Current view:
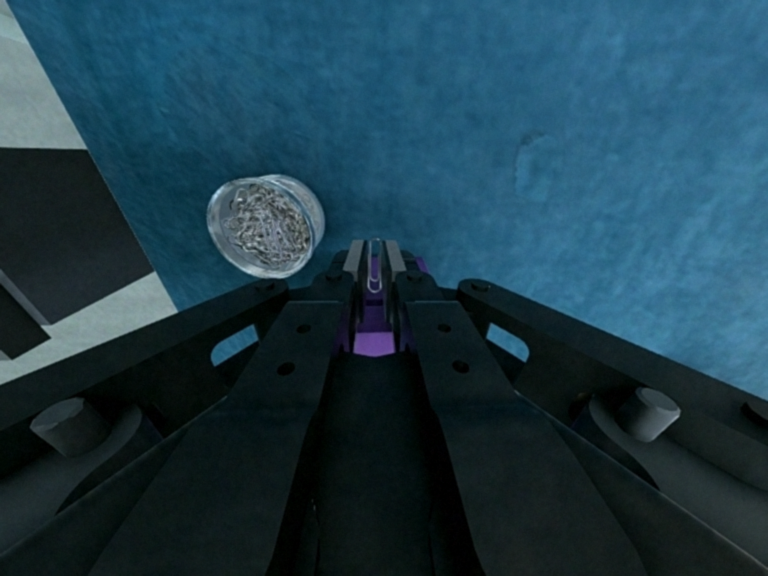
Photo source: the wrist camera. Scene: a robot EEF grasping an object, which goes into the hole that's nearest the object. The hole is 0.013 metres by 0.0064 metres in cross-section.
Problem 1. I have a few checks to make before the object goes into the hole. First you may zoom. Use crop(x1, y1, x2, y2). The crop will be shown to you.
crop(320, 220, 430, 330)
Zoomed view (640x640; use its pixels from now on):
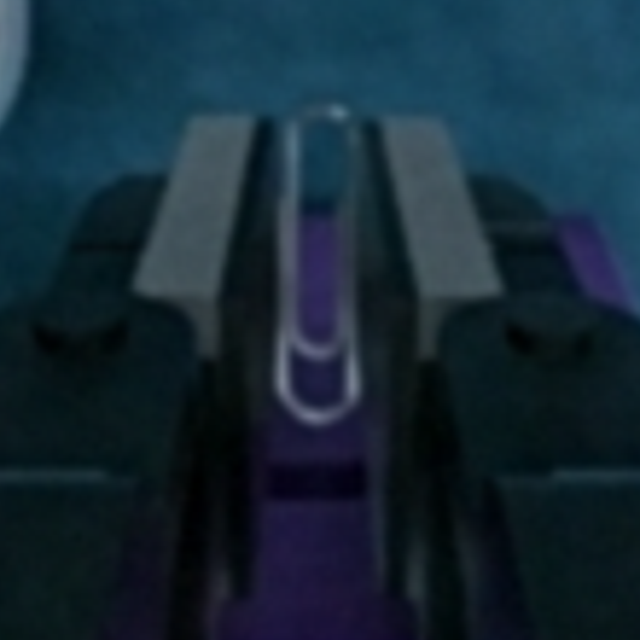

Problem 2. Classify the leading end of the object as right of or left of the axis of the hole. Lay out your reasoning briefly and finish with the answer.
Leading end at (317, 421), hole at (298, 481)
Gap along the axis ≈ 6.4 mm
Pushed straight in, it lands at (318, 479)
Its miss has a component of 19.7 px right
Scale that way ≈ 10.63 px/mm
Offset = 19.7 / 10.63 = 1.9 mm
So: right

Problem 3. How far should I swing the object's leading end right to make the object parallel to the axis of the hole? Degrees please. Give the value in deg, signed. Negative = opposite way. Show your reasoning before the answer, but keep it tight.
Leading end at (317, 421)
20 mm back along its center line: (318, 207)
If it were straight, that would be at (313, 218)
The difference has a component of 5.5 px right
At about 11.71 px/mm, that's 5.5 / 11.71 = 0.5 mm
Its rear end leans asin(0.5 / 20) = 1° that way, so its leading end points left
So: +1

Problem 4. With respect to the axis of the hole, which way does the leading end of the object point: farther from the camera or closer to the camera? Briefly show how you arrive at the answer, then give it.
If it were straight, the object would be seen about 59° from end-on
It's seen about 68° from end-on
Its rear end leans 68 - 59 = 9° farther from the camera, so its leading end points closer to the camera
So: closer

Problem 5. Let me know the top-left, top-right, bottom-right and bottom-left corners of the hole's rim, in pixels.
(231, 463), (367, 461), (369, 499), (227, 501)

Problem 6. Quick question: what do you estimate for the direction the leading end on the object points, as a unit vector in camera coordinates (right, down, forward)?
[-0.02, 0.93, 0.36]

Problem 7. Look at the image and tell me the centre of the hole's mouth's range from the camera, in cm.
12.6 cm
